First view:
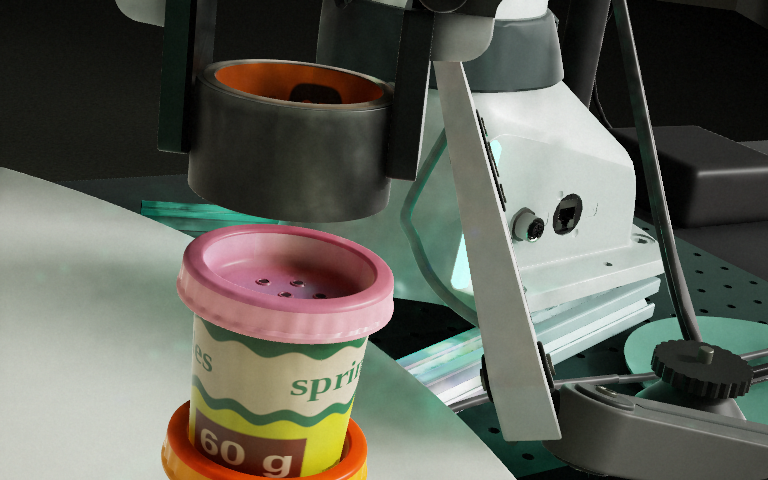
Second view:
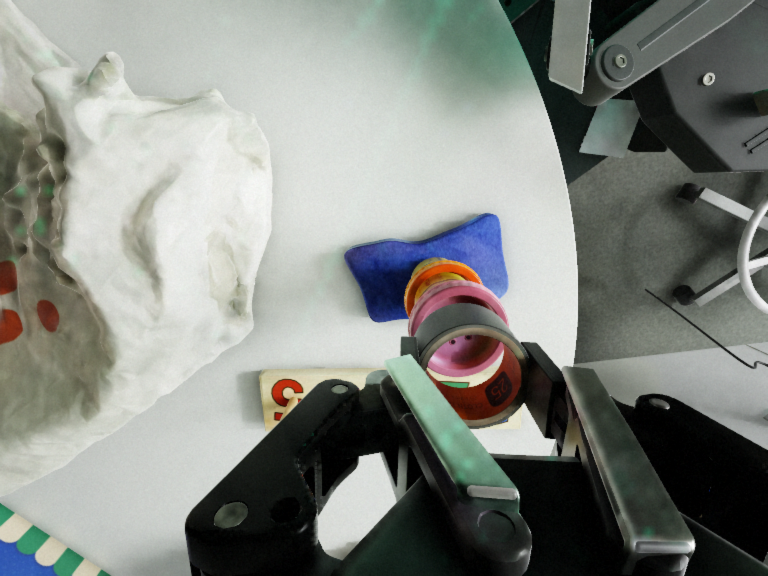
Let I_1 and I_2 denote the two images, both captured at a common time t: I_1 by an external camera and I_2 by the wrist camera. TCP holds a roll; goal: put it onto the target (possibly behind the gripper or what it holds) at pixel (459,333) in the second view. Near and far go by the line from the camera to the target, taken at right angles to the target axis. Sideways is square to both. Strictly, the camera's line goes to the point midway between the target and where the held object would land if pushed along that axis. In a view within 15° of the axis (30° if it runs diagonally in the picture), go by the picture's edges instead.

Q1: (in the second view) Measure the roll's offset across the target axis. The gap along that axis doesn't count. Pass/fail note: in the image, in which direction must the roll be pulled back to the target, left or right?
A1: Right
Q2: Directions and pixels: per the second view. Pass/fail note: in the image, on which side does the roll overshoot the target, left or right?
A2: Left
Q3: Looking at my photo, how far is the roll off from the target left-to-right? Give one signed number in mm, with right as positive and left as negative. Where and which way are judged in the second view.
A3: -2.3 mm
